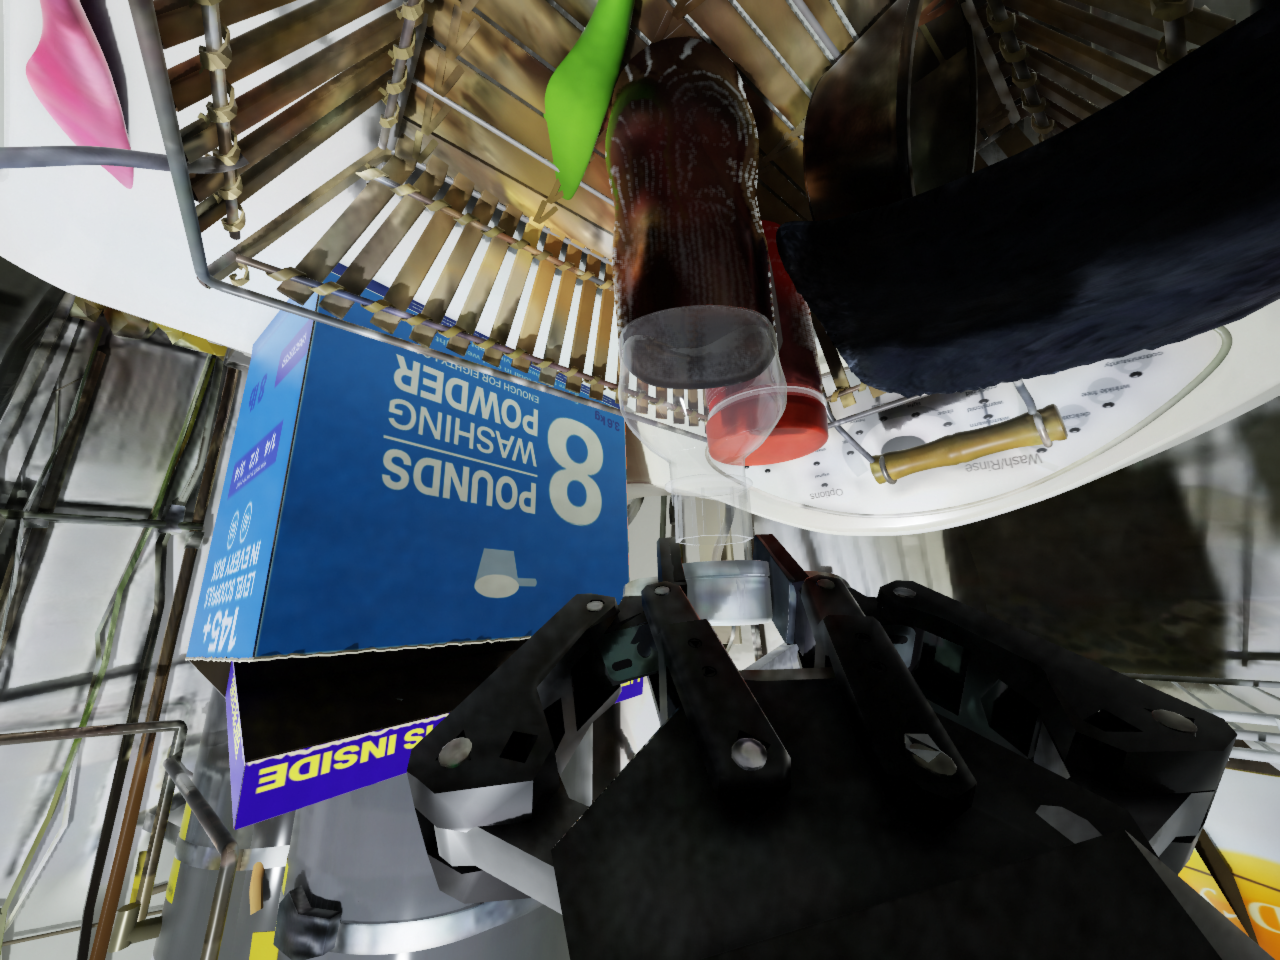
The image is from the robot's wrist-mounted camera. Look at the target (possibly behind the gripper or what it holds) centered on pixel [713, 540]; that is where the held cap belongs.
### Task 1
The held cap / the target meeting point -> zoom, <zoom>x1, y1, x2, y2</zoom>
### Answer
<zoom>620, 480, 800, 660</zoom>
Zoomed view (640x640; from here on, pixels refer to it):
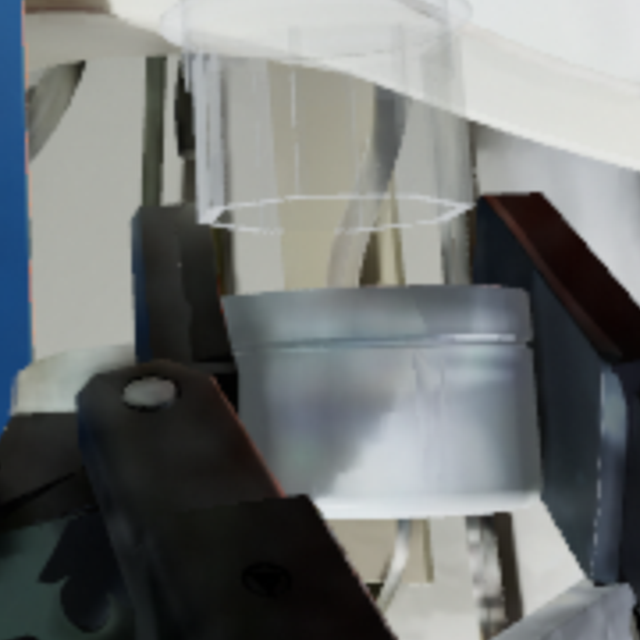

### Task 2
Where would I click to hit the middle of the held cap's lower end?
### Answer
(362, 297)

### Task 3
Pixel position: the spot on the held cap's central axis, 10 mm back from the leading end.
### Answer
(369, 404)

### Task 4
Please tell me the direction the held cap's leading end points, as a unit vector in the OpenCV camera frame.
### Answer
[-0.02, -0.97, 0.26]

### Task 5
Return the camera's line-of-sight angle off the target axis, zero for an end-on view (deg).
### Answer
82

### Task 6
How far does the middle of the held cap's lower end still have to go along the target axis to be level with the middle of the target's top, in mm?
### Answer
7.6 mm

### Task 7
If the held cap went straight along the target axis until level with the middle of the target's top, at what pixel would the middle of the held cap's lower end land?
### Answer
(357, 219)

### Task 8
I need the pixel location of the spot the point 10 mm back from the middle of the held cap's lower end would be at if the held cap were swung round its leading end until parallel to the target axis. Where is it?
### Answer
(369, 404)

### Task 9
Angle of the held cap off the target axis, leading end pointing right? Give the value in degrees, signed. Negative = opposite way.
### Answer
0

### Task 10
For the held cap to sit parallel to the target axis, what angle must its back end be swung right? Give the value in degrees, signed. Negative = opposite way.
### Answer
0

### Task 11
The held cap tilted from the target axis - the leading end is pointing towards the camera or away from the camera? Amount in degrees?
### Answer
1° towards

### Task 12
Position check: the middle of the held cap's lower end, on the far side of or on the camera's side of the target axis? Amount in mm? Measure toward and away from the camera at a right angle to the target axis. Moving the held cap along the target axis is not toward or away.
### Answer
Unclear from this view: probably between 2.0 mm to the camera's side and 9.0 mm to the far side. I'd look again from closer, or from another side.
